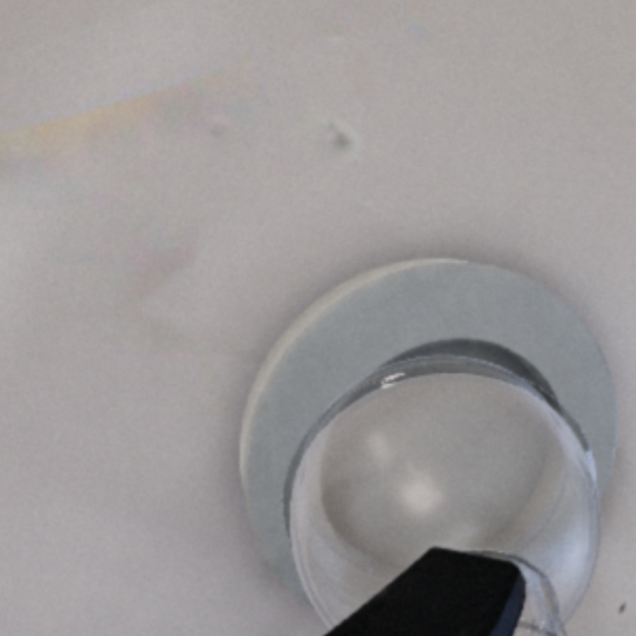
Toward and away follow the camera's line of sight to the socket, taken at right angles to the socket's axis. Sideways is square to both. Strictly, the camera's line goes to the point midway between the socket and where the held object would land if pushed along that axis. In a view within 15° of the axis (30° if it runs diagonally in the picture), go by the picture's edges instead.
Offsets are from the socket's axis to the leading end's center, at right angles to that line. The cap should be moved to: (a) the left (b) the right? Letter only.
b
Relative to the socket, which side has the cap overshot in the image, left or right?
Left
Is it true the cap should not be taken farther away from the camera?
No
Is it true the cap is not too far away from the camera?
Yes
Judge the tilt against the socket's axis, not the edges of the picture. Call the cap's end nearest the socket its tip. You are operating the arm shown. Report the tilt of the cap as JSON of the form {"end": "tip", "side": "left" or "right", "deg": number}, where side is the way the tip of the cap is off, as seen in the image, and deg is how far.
{"end": "tip", "side": "right", "deg": 15.8}
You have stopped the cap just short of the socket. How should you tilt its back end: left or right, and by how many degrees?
Right, 15.8°
